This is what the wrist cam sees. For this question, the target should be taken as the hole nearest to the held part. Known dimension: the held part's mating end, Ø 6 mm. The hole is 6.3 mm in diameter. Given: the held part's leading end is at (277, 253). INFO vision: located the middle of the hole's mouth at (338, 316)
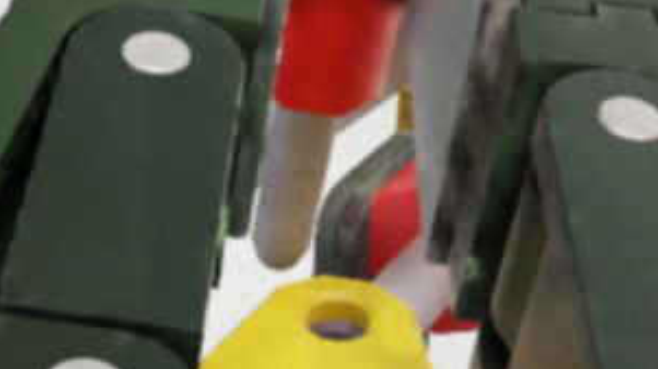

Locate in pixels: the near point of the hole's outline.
(337, 337)
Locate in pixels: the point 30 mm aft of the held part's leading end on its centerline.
(322, 36)
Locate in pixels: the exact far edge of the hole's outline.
(339, 296)
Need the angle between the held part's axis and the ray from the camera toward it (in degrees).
40.6°
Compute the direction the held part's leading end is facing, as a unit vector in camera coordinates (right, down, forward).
[-0.12, 0.70, 0.70]
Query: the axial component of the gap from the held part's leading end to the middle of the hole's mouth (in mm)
2 mm
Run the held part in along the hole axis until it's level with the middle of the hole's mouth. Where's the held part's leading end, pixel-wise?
(276, 273)
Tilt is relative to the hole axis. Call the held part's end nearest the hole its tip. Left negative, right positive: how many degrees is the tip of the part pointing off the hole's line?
-5.9°
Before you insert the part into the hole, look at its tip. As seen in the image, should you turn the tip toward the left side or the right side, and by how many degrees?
The right side, 5.9 degrees
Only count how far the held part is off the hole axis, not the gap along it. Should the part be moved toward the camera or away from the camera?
toward the camera
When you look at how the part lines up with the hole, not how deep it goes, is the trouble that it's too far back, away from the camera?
Yes
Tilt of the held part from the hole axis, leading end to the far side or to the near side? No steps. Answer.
far side
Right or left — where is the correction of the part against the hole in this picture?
Right
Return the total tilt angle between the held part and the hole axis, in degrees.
15.4°
